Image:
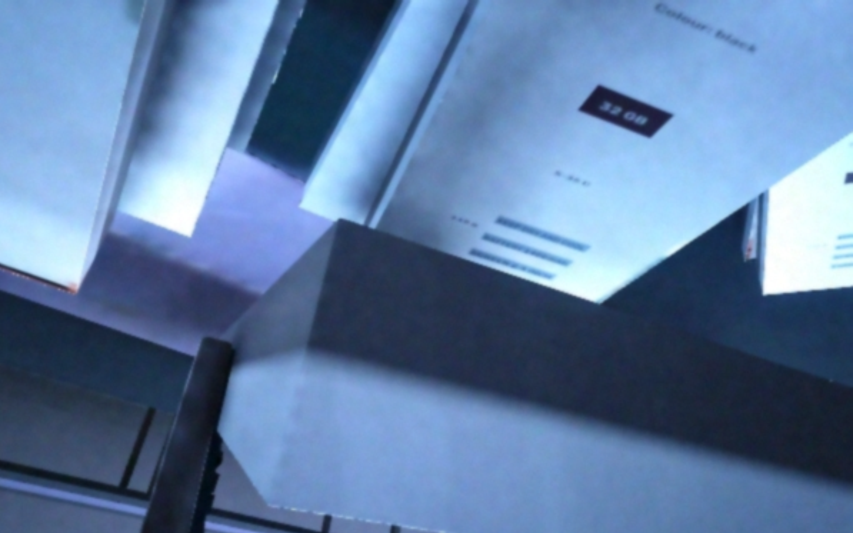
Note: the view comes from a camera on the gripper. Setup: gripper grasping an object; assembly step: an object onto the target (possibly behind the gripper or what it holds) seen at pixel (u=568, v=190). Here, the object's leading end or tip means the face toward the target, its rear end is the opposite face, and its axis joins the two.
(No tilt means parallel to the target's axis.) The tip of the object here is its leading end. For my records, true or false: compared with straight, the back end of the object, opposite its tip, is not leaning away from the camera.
False
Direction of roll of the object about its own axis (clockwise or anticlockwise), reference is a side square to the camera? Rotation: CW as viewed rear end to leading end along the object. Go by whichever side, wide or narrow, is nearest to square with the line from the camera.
clockwise
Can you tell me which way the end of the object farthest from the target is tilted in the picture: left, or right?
Left
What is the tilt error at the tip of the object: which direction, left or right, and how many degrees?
Right, 6°
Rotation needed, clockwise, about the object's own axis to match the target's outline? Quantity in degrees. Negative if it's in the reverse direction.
-7
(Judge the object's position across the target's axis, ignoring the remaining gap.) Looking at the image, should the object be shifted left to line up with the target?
No
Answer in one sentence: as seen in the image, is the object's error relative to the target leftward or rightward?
Its error is leftward.
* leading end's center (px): [427, 359]
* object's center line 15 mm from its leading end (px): [414, 422]
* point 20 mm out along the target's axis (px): [569, 249]
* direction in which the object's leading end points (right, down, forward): [0.21, -0.95, 0.24]
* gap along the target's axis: 54.1 mm
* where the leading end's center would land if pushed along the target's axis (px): [447, 186]
